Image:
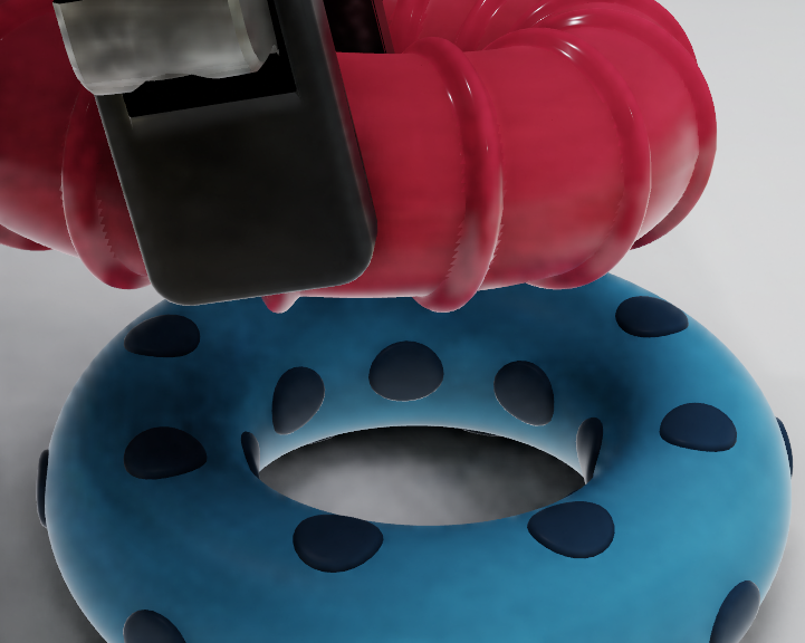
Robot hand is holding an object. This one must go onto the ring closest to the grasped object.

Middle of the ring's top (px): (423, 373)
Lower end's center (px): (310, 212)
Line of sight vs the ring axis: 58°
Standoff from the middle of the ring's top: 22.6 mm
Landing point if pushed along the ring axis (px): (311, 368)
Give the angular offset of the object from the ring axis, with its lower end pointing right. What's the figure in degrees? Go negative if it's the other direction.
-3
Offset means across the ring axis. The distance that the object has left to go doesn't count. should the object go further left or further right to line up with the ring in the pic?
further right
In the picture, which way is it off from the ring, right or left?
left
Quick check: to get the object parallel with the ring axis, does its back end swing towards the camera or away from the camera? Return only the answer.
Towards
